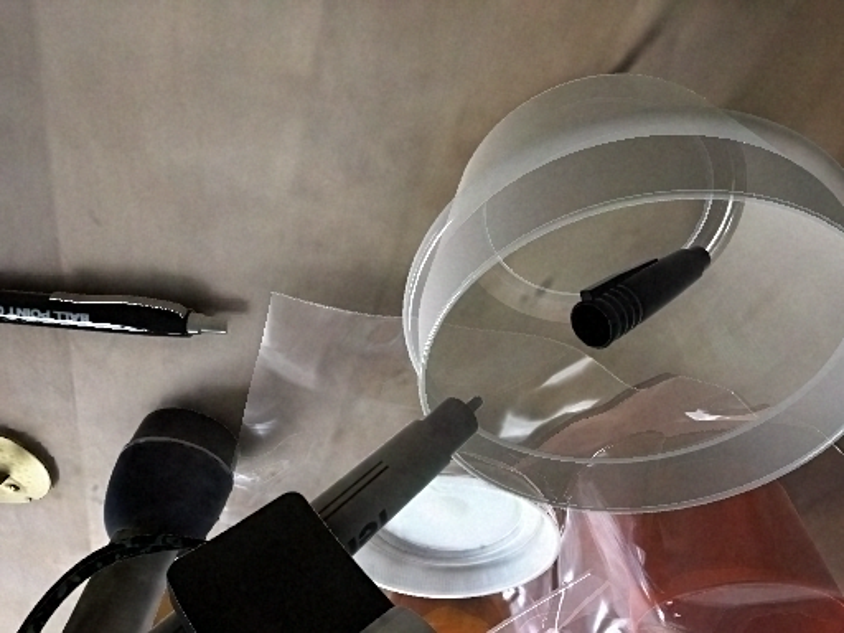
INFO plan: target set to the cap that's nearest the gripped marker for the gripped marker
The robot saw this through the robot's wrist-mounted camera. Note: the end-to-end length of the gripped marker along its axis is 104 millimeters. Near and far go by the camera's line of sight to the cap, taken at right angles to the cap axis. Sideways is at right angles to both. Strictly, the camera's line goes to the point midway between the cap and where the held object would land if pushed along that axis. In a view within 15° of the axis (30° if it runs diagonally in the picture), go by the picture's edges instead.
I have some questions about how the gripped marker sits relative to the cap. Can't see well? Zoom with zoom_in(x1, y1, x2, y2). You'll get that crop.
zoom_in(300, 160, 690, 550)
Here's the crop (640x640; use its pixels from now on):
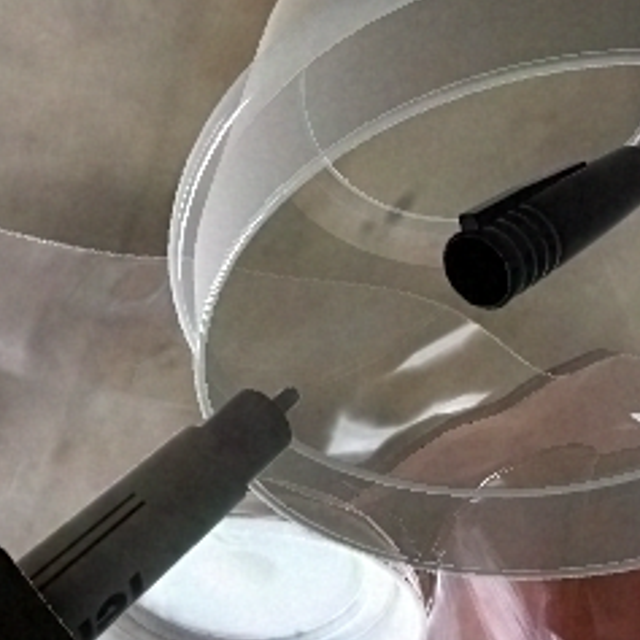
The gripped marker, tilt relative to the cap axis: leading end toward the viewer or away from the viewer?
Away
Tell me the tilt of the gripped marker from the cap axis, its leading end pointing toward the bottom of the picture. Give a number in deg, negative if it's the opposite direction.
-7
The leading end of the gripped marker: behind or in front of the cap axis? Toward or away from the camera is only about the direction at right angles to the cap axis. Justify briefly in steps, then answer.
Leading end at [296, 391], cap at [476, 271]
Gap along the axis ≈ 35.7 mm
Pushed straight in, it lands at [465, 284]
Its miss has a component of 16.3 px away from the viewer
Scale that way ≈ 5.04 px/mm
Offset = 16.3 / 5.04 = 3.2 mm
Answer: Behind
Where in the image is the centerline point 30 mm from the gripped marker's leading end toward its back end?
[133, 532]
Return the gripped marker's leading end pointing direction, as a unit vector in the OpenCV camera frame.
[0.65, -0.43, 0.62]
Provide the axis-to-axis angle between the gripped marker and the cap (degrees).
8 deg
